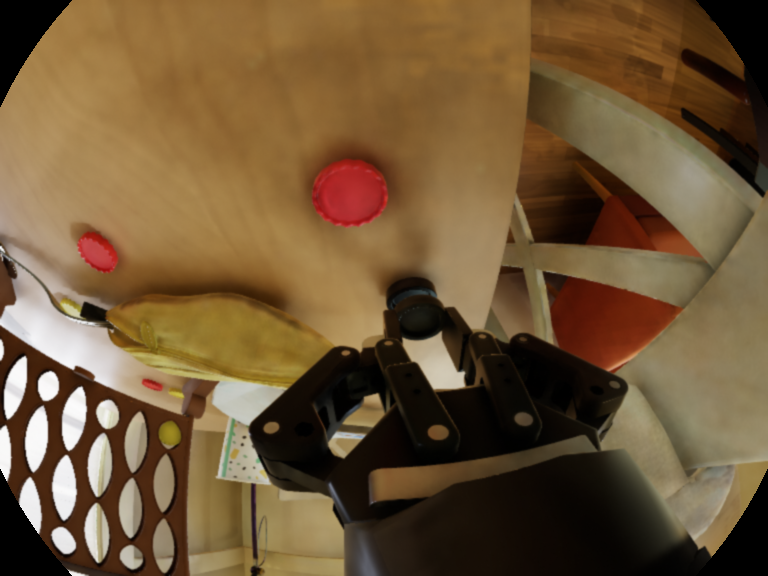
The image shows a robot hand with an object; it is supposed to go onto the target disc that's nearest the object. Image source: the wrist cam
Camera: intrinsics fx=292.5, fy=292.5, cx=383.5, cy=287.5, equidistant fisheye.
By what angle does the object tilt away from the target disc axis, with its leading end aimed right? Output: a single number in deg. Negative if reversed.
1
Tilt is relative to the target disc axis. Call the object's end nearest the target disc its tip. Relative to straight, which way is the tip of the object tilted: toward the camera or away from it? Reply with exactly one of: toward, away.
away
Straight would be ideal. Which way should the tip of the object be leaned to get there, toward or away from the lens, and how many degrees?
Toward the lens, 13°
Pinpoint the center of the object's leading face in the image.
(418, 314)
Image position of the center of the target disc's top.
(412, 302)
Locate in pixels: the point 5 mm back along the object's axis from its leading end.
(419, 320)
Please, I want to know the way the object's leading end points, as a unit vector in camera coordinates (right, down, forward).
[-0.03, -0.63, 0.77]
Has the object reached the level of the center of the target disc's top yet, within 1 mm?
No
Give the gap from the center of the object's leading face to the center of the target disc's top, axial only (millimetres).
8.9 mm
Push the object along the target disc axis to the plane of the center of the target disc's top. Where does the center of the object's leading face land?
(416, 301)
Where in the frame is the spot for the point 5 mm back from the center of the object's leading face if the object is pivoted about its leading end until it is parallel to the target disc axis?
(419, 321)
